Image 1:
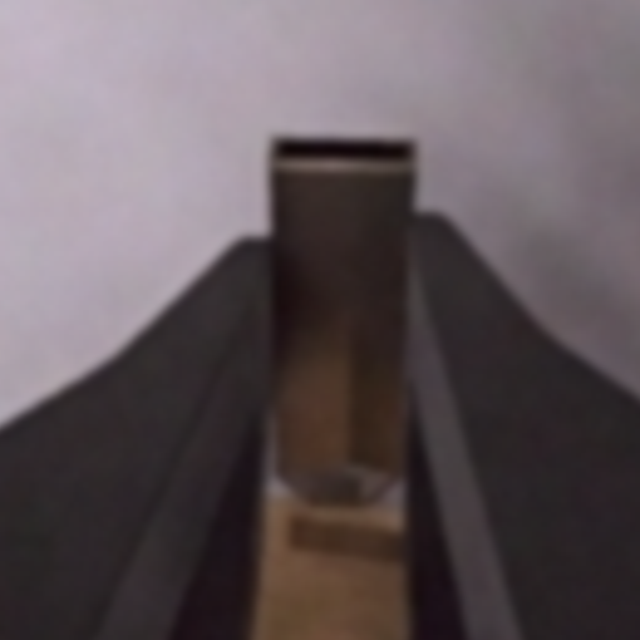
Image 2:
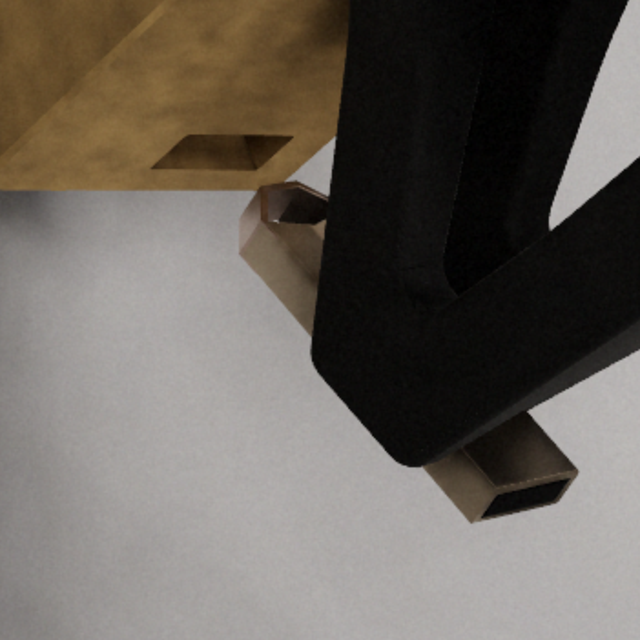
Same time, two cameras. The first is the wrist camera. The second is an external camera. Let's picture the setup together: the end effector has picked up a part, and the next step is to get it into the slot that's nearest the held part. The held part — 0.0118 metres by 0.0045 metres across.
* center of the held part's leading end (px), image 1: [338, 492]
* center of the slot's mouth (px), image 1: [358, 541]
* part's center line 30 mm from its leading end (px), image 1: [342, 227]
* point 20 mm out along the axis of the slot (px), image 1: [393, 351]
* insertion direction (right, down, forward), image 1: [-0.17, 0.92, 0.36]
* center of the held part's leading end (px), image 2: [267, 199]
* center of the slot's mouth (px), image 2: [222, 152]
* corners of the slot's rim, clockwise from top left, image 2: [148, 169], [187, 134], [295, 135], [257, 170]
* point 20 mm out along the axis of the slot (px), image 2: [303, 345]
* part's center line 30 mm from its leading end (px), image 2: [472, 436]
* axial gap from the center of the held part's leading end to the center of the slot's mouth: 5.2 mm
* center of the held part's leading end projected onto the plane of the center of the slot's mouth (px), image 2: [246, 150]
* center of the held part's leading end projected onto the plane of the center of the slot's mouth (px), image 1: [330, 539]
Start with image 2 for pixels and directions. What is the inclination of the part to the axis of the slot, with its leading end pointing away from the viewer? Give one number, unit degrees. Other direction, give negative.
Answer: 4
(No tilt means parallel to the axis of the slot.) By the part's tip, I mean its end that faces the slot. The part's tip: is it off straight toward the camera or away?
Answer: Away, by 4°.
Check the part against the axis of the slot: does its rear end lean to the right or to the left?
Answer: right
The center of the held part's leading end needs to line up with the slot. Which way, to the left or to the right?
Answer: left
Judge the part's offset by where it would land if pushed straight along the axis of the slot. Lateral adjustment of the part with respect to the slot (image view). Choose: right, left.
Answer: Left
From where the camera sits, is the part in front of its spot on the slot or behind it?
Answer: behind
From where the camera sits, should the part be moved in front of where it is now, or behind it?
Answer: in front
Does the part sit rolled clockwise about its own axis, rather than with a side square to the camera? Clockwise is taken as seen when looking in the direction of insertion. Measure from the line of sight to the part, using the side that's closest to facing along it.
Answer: no
